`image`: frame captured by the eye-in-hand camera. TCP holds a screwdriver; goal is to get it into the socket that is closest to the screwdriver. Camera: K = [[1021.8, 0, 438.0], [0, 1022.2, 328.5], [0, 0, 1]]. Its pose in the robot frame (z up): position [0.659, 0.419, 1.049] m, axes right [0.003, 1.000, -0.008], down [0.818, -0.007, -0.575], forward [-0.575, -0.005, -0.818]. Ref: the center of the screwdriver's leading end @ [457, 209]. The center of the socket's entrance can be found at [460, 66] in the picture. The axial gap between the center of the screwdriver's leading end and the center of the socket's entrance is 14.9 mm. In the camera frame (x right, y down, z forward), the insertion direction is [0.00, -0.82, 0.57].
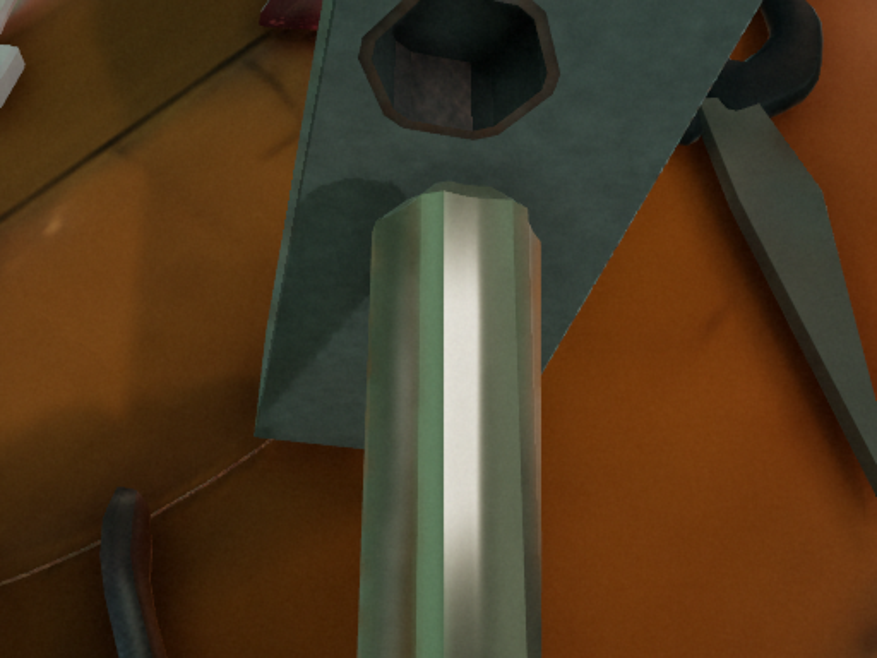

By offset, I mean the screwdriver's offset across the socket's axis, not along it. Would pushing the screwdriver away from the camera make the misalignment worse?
Yes

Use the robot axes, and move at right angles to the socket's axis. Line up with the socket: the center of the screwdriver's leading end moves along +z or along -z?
+z

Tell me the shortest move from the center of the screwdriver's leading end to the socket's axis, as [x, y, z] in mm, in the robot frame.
[0.0, 0.5, 4.6]

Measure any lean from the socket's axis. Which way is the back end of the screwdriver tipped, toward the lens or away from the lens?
Away from the lens

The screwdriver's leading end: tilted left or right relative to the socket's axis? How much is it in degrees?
right, 1 degree

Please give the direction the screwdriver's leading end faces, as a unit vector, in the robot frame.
[-0.99, 0.01, 0.17]

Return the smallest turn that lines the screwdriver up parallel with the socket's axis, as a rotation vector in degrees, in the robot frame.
[0, -10, 1]

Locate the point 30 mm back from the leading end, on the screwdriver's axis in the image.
[457, 520]

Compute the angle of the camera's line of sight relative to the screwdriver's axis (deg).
58 degrees

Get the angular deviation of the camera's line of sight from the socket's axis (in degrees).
41 degrees

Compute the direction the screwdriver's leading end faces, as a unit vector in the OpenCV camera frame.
[0.01, -0.90, 0.43]

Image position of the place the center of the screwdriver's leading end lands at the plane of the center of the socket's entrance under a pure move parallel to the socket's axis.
[455, 101]
